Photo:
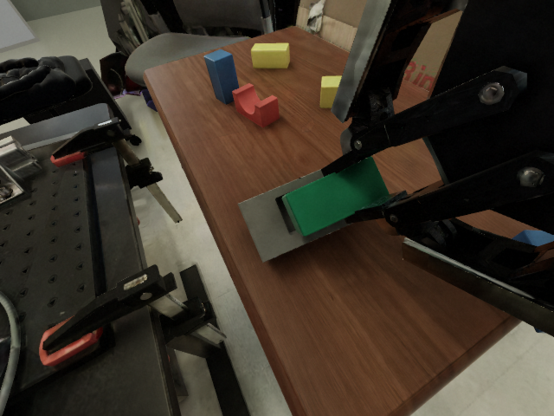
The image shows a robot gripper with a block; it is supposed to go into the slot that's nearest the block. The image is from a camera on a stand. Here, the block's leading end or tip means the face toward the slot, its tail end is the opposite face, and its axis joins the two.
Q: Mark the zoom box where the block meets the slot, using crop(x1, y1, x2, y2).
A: crop(220, 110, 380, 270)
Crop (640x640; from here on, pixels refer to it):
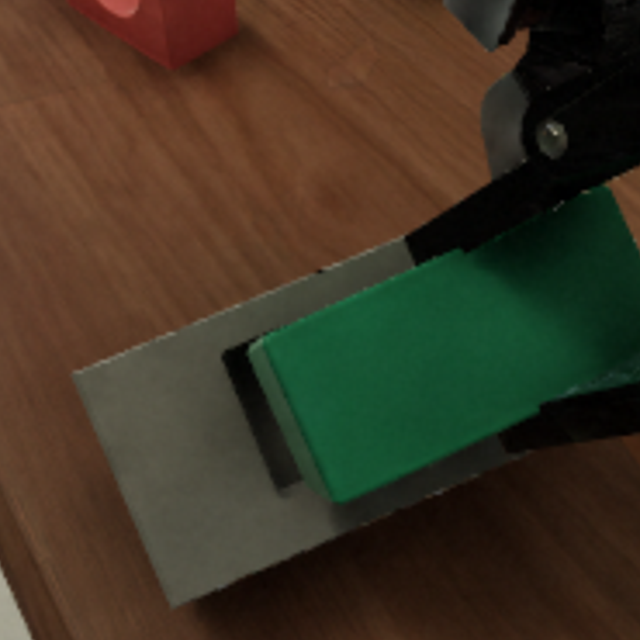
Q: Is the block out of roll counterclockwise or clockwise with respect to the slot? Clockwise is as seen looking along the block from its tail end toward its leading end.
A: counterclockwise
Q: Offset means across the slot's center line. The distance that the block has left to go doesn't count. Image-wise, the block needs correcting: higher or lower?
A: Lower
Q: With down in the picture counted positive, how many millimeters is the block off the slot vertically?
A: -2.1 mm
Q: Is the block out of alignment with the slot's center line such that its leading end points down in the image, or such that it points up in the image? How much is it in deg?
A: down, 3.3°
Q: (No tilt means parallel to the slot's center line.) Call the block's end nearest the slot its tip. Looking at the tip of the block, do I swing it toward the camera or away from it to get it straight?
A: Toward
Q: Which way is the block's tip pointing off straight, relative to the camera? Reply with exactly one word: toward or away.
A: away
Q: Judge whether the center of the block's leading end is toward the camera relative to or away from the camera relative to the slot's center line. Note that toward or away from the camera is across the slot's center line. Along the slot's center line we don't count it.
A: away
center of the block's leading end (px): x=424, y=352
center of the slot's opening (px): x=401, y=363
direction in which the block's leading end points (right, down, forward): [-0.05, 0.02, 1.00]
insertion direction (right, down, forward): [-0.09, -0.04, 1.00]
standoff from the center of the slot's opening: 3.5 mm
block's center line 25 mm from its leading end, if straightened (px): x=471, y=352
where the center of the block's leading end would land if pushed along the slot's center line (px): x=419, y=352
